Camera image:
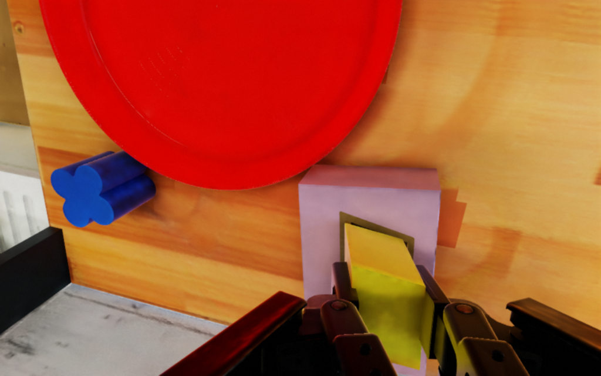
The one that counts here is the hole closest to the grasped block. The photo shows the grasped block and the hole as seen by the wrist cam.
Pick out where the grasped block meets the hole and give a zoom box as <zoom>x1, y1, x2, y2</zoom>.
<zoom>300, 160, 500, 360</zoom>
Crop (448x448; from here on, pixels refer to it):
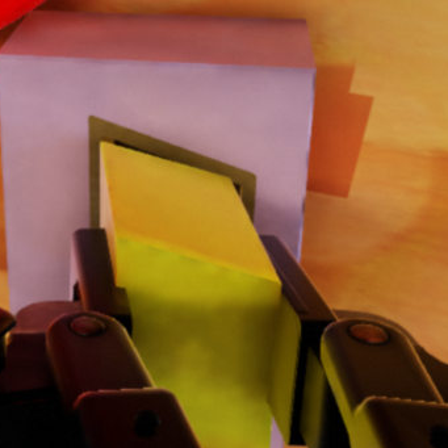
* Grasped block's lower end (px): x=163, y=240
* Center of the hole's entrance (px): x=169, y=242
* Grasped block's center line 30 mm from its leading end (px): x=186, y=325
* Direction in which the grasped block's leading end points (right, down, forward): [0.04, -0.31, 0.95]
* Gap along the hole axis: 4.0 mm
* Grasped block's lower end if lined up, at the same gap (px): x=167, y=253
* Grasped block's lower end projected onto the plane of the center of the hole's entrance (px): x=165, y=230
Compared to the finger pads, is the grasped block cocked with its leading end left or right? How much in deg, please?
0°
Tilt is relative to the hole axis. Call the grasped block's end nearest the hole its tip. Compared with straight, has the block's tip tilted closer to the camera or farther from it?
Farther from the camera.
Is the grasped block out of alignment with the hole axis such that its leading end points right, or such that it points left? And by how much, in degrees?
Left, 12°
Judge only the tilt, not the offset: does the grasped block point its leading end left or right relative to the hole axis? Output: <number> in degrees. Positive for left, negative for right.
+12
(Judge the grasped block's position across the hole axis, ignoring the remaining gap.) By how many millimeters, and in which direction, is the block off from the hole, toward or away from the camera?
2.8 mm toward the camera
